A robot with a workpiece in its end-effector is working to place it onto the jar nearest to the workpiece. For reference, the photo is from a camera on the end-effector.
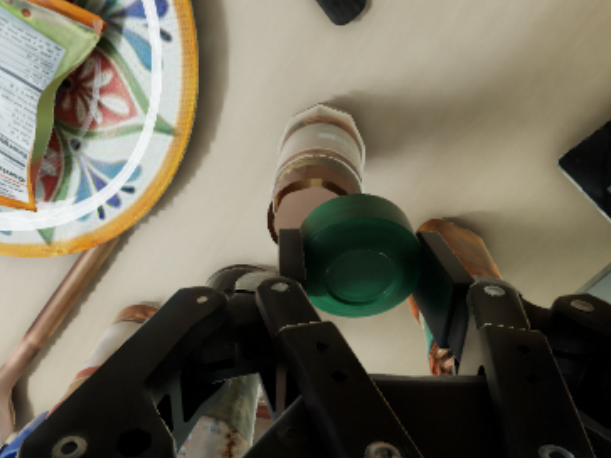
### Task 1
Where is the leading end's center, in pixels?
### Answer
(353, 243)
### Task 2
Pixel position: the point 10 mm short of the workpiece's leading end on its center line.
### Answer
(357, 261)
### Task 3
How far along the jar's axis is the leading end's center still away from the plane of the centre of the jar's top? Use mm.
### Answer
18 mm
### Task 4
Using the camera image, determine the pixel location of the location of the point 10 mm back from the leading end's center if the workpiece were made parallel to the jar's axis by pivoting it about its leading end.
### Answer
(354, 257)
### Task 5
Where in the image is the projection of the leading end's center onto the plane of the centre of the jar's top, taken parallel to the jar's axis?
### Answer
(352, 221)
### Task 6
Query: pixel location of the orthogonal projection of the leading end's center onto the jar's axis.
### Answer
(309, 244)
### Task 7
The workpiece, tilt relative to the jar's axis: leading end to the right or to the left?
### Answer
Left
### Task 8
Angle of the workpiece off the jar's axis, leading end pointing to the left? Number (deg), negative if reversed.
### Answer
6
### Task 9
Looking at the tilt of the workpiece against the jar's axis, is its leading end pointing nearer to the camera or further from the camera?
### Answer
Nearer
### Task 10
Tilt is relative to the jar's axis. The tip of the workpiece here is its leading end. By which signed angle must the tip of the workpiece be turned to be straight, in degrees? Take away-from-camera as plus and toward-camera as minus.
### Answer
+8°
